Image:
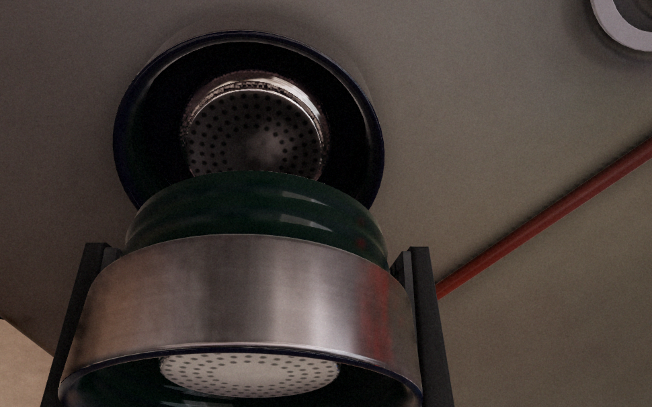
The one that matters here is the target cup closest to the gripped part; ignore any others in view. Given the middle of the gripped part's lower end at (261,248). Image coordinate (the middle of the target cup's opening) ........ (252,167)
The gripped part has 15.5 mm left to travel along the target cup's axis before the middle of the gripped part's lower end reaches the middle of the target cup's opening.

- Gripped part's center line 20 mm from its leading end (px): (254,327)
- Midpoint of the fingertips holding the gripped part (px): (265,225)
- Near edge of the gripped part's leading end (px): (275,170)
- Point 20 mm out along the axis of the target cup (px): (244,212)
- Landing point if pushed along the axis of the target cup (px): (264,211)
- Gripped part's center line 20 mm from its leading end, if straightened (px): (254,309)

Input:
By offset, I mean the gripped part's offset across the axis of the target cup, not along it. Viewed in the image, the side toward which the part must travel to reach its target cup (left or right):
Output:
Left

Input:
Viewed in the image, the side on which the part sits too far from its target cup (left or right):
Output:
Right

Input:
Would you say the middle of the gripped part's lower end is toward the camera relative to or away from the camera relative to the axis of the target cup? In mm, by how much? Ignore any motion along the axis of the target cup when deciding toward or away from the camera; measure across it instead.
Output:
13.2 mm away

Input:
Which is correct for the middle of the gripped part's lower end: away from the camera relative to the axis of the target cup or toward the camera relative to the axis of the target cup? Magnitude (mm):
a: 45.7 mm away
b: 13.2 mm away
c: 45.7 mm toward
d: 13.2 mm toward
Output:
b

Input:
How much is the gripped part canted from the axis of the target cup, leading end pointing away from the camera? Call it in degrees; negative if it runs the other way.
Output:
-19

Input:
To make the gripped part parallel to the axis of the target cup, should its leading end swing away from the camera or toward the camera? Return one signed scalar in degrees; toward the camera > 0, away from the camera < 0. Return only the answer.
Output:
-19
